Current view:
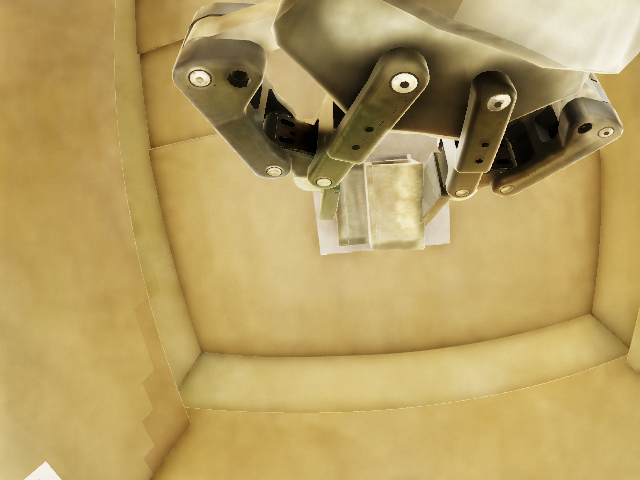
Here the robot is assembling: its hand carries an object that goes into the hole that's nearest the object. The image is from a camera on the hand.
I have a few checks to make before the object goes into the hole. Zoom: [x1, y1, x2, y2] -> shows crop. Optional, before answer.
[290, 70, 470, 250]
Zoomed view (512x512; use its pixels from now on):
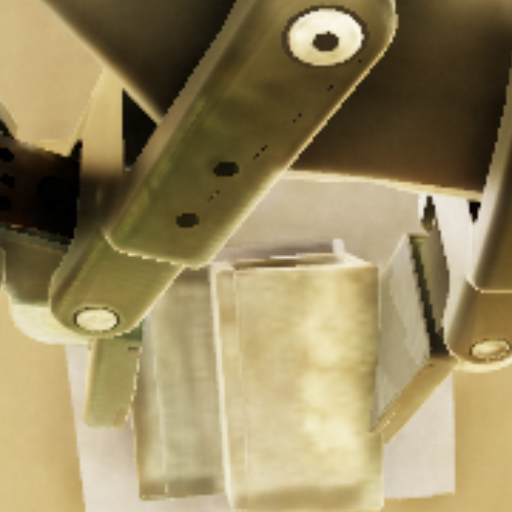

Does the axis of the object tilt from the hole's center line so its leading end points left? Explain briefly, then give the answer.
Leading end at (241, 375)
10 mm back along its center line: (251, 389)
If it were straight, that would be at (245, 385)
The difference has a component of 5.5 px right
At about 5.73 px/mm, that's 5.5 / 5.73 = 1.0 mm
Its tail end leans asin(1.0 / 10) = 6° that way, so its leading end points left
Answer: Yes

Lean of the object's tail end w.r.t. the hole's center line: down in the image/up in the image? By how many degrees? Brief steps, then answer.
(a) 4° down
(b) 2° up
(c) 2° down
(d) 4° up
Leading end at (241, 375)
10 mm back along its center line: (251, 389)
If it were straight, that would be at (245, 385)
The difference has a component of 3.9 px down in the image
At about 5.66 px/mm, that's 3.9 / 5.66 = 0.7 mm
Its tail end leans asin(0.7 / 10) = 4° that way, so its leading end points up in the image
Answer: a

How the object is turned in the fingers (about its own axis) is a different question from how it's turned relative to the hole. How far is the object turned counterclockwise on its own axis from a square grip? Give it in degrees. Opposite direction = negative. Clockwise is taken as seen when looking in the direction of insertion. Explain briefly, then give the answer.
Across its leading end, its midline runs from (128, 387) to (351, 365)
Square in the fingers, that would run from (127, 368) to (350, 383)
So it's rolled about 10° counterclockwise
Answer: 10

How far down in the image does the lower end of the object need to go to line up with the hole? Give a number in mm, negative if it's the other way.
-0.9

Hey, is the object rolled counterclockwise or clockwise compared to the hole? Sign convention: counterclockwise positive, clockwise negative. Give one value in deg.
-1

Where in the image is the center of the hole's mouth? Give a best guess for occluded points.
(245, 355)

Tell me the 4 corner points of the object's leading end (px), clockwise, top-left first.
(116, 271), (346, 251), (353, 473), (139, 496)

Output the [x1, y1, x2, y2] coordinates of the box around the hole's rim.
[127, 238, 356, 470]

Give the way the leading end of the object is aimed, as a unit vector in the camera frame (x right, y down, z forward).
[0.00, -0.35, 0.94]

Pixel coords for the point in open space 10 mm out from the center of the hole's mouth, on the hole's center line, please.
(249, 363)

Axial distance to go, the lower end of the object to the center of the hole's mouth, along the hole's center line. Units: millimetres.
Unclear from nearly end-on: about 16 to 36 mm. A side view would help.

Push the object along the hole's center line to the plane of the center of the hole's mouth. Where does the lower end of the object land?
(235, 359)
